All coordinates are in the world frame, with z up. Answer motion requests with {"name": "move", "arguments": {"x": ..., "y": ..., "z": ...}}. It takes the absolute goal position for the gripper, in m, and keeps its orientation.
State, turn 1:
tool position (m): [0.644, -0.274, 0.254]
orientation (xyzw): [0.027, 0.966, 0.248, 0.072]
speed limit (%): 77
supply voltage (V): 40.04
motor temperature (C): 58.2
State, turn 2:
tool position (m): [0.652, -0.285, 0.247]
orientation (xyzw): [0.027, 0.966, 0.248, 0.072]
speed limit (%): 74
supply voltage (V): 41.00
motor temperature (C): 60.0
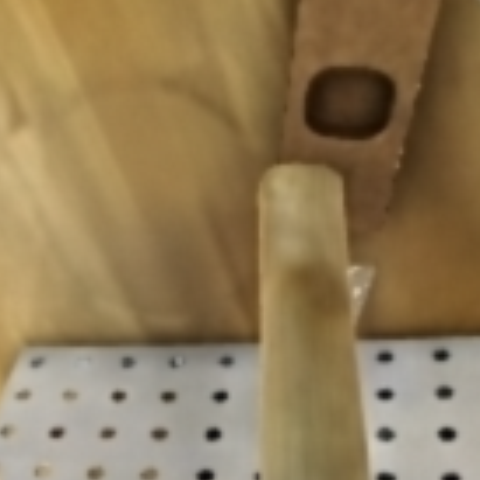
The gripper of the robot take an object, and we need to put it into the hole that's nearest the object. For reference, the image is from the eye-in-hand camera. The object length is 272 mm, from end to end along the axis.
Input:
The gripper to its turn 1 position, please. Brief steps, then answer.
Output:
Now at [0.652, -0.285, 0.247]
Move by [-0.008, 0.011, 0.007]
x: 0.652 - 0.008 = 0.644
y: -0.285 + 0.011 = -0.274
z: 0.247 + 0.007 = 0.254
Final answer: {"name": "move", "arguments": {"x": 0.644, "y": -0.274, "z": 0.254}}
